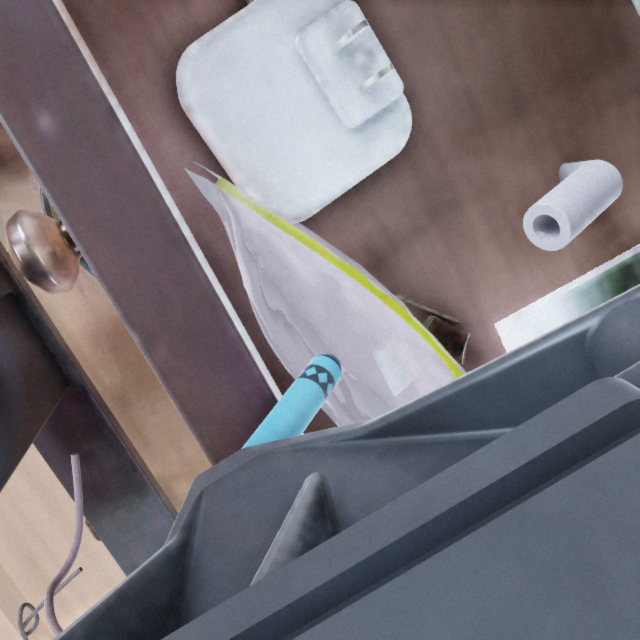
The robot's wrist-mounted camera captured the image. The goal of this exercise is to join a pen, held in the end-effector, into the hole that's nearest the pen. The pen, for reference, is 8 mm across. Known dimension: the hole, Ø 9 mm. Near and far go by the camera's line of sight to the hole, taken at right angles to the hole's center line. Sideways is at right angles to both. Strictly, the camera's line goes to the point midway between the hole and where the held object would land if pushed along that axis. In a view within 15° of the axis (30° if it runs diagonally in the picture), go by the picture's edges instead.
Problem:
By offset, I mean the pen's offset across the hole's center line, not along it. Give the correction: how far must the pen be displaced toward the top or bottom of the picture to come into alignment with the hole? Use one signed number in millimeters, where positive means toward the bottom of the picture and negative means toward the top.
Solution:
+9.1 mm

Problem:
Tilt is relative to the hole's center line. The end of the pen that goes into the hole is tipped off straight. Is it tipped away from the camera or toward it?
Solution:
away

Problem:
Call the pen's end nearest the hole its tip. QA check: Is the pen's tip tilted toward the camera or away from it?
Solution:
The tip is tilted 15° away from the camera.

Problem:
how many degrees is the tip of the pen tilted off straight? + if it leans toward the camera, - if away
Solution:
-15°

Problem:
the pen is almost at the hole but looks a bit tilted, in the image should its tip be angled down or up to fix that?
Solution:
its tip should be angled down.

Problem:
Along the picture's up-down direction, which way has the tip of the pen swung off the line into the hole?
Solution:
Upward

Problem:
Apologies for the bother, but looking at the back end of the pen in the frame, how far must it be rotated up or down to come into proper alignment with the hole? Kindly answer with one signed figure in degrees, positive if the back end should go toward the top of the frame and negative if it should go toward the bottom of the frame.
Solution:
+11°
